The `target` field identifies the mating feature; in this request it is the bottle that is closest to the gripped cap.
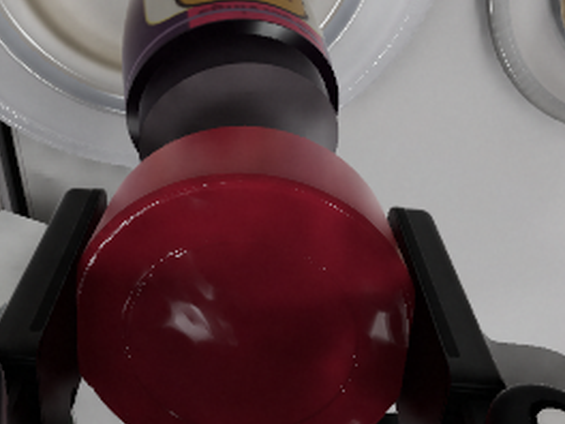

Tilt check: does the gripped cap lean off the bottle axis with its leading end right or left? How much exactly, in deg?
right, 6 deg

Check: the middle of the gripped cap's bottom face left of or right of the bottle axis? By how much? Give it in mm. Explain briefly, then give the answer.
Leading end at (243, 264), bottle at (239, 148)
Gap along the axis ≈ 32.3 mm
Pushed straight on, it lands at (224, 142)
Its miss has a component of 13.4 px left
Scale that way ≈ 4.8 px/mm
Offset = 13.4 / 4.8 = 2.8 mm
=> left, 2.8 mm

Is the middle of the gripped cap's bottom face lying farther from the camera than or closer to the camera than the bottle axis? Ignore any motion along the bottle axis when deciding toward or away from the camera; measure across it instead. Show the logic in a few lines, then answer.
Leading end at (243, 264), bottle at (239, 148)
Gap along the axis ≈ 32.3 mm
Pushed straight on, it lands at (224, 142)
Its miss has a component of 8.3 px closer to the camera
Scale that way ≈ 3.65 px/mm
Offset = 8.3 / 3.65 = 2.3 mm
=> closer

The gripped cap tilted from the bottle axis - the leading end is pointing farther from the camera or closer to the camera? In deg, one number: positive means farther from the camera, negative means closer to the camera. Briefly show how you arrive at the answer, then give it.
If it were straight, the gripped cap would be seen about 51° from end-on
It's seen about 31° from end-on
Its back end leans 51 - 31 = 20° closer to the camera, so its leading end points farther from the camera
=> 20

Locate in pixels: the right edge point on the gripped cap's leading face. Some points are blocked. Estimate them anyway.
(392, 247)

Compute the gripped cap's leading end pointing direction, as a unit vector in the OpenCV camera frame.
[0.06, -0.35, 0.94]

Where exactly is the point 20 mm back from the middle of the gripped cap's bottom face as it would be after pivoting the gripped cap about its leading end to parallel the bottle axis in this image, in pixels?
(260, 372)
